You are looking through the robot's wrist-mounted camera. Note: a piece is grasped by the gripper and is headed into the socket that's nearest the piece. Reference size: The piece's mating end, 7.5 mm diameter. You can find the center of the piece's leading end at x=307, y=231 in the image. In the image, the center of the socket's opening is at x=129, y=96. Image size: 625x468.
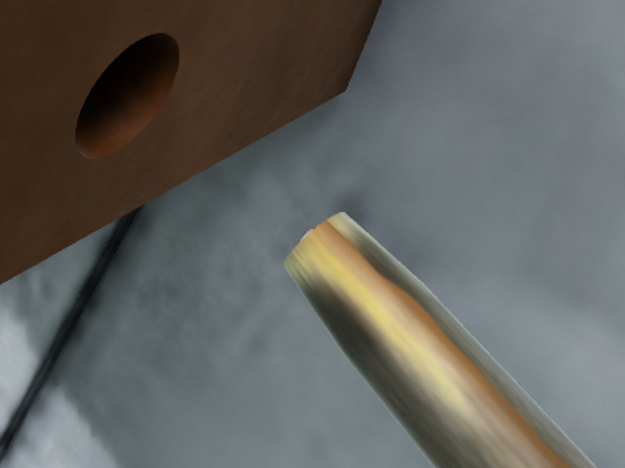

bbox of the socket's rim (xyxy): [75, 33, 179, 158]
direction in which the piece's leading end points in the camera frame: [-0.64, -0.71, 0.31]
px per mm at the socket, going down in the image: 14.8
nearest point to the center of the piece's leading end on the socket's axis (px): x=284, y=210
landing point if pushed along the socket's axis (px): x=162, y=125

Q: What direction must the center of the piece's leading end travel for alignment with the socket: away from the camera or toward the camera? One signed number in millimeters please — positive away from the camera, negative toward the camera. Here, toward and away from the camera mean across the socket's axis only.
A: -7.1

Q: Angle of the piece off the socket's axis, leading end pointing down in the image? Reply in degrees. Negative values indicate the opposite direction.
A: -13.0

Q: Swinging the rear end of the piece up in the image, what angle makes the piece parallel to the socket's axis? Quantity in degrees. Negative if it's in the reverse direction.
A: 13.0
